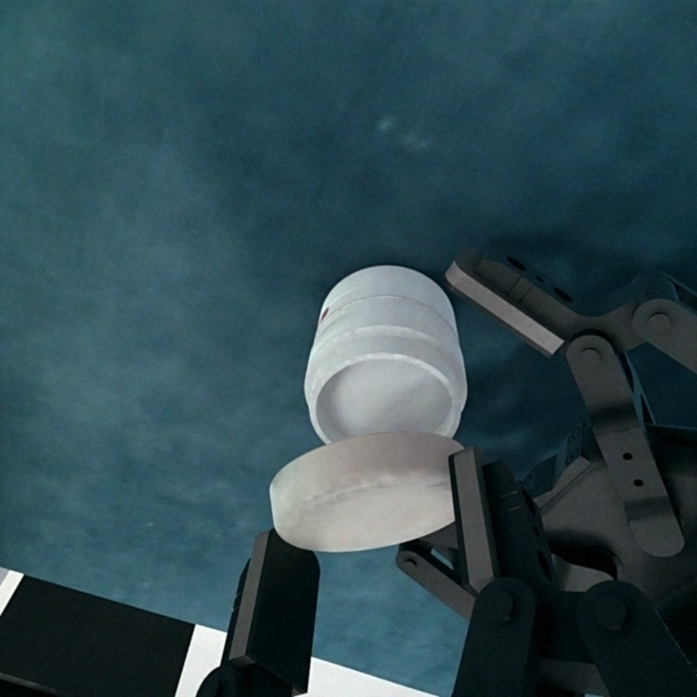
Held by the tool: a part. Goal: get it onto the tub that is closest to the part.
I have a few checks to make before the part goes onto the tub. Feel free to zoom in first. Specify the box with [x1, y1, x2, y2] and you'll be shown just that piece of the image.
[190, 320, 540, 670]
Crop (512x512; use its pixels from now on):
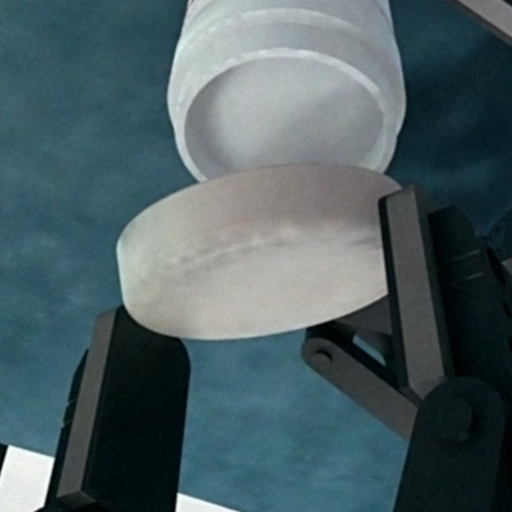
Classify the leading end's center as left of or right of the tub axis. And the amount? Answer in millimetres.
Left, 4 mm
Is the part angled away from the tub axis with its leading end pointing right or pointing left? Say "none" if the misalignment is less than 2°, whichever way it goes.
Left
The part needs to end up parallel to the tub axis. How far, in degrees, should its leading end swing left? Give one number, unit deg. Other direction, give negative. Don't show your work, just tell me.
-13
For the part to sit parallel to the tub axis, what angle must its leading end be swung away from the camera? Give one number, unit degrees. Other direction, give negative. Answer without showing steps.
20
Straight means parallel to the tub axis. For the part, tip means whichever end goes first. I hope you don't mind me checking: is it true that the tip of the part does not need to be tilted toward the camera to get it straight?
Yes
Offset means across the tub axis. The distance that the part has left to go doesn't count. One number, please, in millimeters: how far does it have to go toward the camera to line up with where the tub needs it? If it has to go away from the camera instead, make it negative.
+9 mm
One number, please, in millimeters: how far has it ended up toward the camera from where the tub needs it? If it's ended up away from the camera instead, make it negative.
-9 mm
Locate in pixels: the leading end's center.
[262, 230]
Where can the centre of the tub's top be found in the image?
[284, 137]
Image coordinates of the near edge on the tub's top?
[288, 48]
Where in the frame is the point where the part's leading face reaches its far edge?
[252, 282]
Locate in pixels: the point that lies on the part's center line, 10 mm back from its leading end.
[272, 281]
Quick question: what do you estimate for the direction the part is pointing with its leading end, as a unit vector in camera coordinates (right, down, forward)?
[-0.16, -0.81, 0.57]
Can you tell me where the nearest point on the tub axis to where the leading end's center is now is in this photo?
[282, 197]
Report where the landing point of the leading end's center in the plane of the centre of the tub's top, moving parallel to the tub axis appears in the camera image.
[265, 171]
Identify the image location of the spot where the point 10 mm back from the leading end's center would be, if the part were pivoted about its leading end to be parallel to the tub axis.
[260, 272]
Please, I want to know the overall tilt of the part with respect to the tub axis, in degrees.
23°
